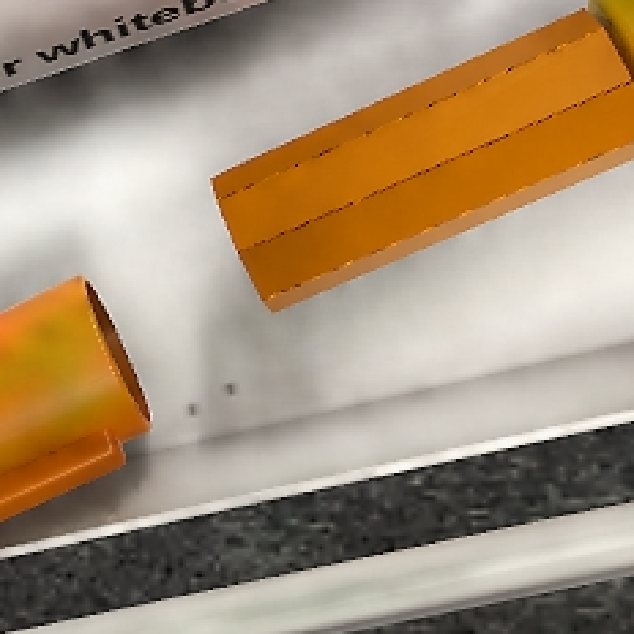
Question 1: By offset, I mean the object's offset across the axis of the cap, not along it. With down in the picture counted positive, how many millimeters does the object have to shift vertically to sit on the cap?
4.2 mm
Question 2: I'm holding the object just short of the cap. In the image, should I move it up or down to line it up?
down
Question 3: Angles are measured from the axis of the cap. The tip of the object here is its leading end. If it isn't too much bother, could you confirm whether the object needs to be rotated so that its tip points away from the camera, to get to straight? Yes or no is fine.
No
